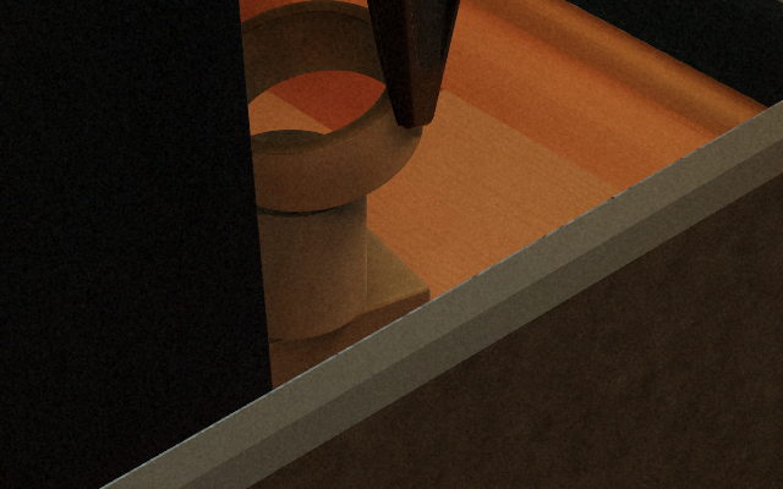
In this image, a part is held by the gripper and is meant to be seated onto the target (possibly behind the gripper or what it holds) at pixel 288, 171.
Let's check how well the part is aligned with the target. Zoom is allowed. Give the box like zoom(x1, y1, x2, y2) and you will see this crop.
zoom(130, 0, 480, 350)
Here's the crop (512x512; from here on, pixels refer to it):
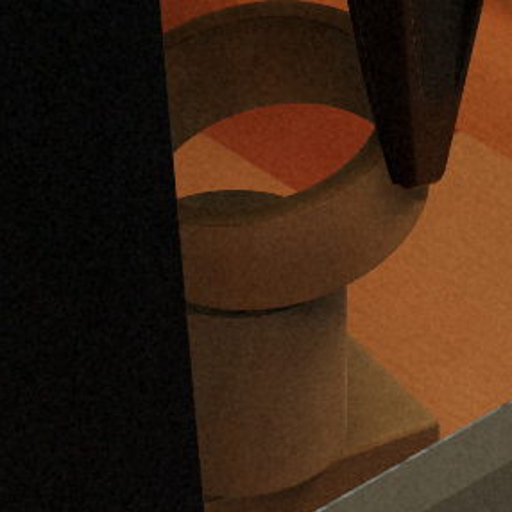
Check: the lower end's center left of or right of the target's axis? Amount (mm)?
right, 5 mm
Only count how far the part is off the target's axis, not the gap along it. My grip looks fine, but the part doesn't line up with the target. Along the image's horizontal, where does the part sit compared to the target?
To the right of it.
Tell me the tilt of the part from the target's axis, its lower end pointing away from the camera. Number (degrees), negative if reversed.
11
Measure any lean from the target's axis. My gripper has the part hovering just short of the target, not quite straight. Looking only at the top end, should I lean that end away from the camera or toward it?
Away from the camera.
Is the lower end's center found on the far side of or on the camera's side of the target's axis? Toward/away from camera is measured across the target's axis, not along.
far side
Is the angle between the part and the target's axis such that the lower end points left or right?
right
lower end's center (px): (273, 195)
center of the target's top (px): (231, 250)
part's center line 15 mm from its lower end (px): (250, 110)
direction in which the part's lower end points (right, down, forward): [0.17, 0.67, 0.72]
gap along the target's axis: 5 mm
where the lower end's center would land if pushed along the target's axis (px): (274, 231)
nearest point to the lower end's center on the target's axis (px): (231, 214)
